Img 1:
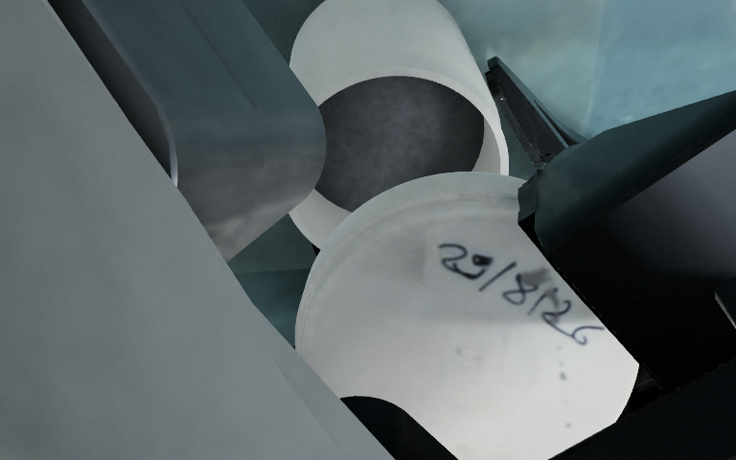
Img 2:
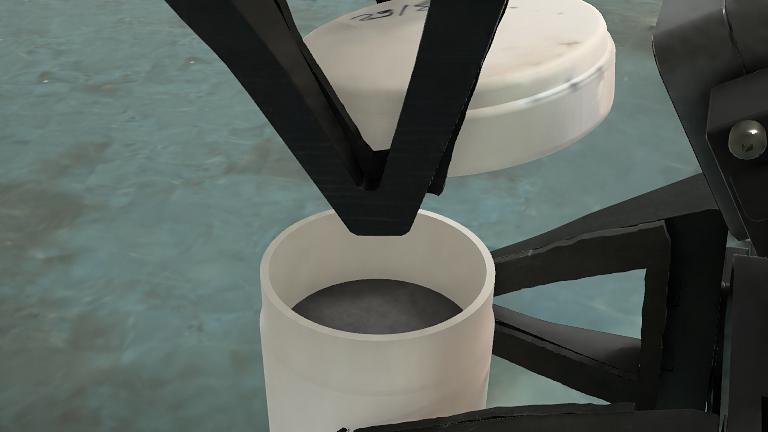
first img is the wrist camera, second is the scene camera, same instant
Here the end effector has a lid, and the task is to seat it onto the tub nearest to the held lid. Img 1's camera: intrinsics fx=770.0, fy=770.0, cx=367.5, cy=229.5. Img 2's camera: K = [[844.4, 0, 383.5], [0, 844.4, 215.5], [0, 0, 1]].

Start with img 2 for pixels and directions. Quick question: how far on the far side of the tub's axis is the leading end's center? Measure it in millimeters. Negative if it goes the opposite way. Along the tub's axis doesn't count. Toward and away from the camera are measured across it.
-1
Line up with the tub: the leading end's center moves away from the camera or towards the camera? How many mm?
away, 1 mm
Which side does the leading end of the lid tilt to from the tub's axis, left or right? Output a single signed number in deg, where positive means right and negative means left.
8
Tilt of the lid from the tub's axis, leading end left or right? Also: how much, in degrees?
right, 8 deg
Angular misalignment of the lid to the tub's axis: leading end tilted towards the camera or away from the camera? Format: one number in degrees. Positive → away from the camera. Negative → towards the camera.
-2
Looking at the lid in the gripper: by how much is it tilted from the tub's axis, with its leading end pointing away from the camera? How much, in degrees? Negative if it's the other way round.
-2
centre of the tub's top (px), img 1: (394, 177)
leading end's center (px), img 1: (463, 319)
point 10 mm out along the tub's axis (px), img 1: (397, 198)
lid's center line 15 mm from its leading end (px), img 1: (467, 364)
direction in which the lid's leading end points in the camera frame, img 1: [0.06, -0.43, 0.90]
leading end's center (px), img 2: (452, 107)
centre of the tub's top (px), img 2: (377, 264)
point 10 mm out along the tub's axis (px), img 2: (378, 226)
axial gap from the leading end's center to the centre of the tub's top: 40 mm
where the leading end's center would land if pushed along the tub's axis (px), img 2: (442, 270)
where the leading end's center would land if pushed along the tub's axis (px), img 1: (438, 213)
